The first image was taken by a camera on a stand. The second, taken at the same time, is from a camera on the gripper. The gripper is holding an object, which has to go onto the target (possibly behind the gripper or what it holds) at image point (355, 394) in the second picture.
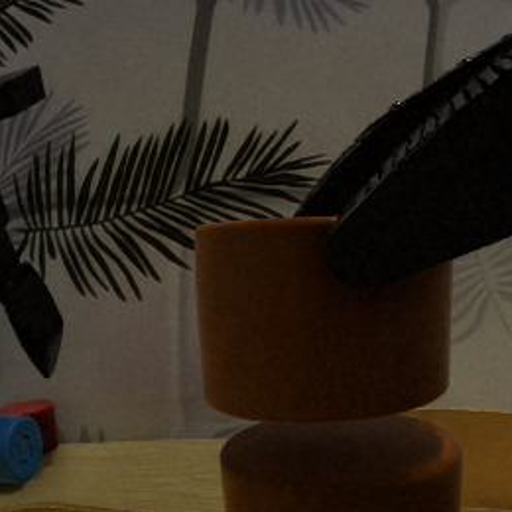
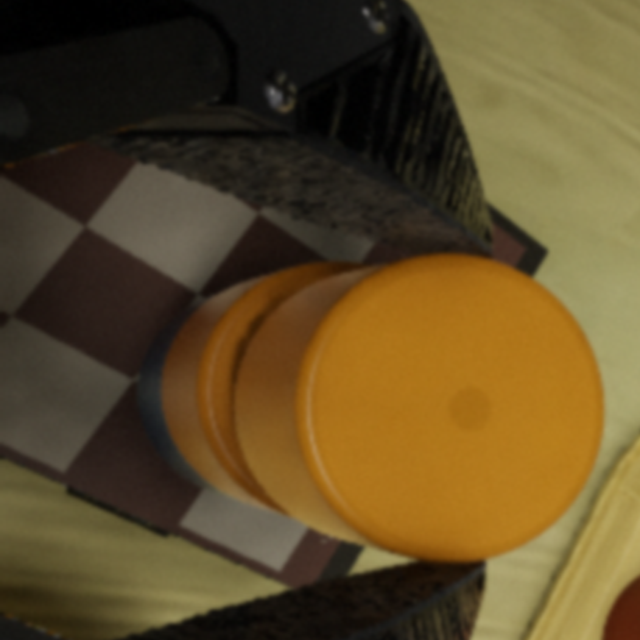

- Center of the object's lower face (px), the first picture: (326, 390)

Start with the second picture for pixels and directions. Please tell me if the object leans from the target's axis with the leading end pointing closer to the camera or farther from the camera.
Closer

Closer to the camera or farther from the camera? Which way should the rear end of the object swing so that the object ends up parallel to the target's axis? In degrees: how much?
Closer, 2°

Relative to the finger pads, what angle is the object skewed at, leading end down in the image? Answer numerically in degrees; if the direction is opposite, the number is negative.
0
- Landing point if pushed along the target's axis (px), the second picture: (369, 407)
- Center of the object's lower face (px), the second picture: (388, 407)

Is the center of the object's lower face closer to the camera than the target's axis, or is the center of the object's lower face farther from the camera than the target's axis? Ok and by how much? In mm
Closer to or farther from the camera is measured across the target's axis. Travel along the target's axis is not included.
Farther, 3 mm
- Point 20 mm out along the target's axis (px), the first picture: (340, 350)
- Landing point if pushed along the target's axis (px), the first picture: (326, 438)
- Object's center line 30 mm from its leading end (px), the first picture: (324, 251)
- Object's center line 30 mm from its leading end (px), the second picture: (453, 409)
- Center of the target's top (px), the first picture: (340, 440)
